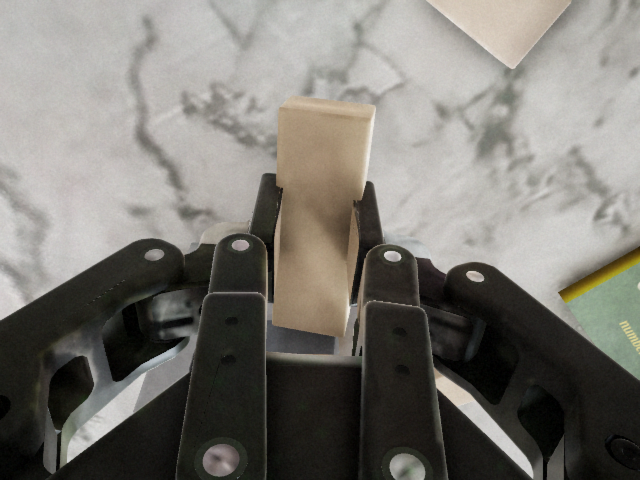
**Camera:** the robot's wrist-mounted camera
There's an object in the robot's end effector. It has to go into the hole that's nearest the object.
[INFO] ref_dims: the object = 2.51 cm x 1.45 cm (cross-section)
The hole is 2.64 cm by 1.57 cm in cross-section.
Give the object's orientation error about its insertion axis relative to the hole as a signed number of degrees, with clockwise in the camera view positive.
13°

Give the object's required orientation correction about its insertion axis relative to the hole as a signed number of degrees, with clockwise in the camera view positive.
-13°

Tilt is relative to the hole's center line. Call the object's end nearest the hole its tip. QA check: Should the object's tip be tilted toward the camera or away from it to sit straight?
The tip should be tilted 2° away from the camera.

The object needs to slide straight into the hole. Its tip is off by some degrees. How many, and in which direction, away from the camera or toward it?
2 degrees, toward the camera.

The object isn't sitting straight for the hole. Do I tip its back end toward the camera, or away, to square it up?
Toward

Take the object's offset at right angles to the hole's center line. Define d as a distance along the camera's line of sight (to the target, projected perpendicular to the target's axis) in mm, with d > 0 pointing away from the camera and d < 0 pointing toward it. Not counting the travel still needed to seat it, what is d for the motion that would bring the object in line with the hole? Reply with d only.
-8.6

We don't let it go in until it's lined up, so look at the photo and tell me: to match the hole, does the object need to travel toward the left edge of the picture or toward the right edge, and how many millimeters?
Toward the left edge, 3.8 mm

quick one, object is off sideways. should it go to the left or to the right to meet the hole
to the left

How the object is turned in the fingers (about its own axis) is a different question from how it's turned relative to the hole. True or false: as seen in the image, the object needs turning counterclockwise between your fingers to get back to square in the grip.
True

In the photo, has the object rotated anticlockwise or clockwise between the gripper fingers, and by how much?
It has rotated 10° clockwise between the fingers.

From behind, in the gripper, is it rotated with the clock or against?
with
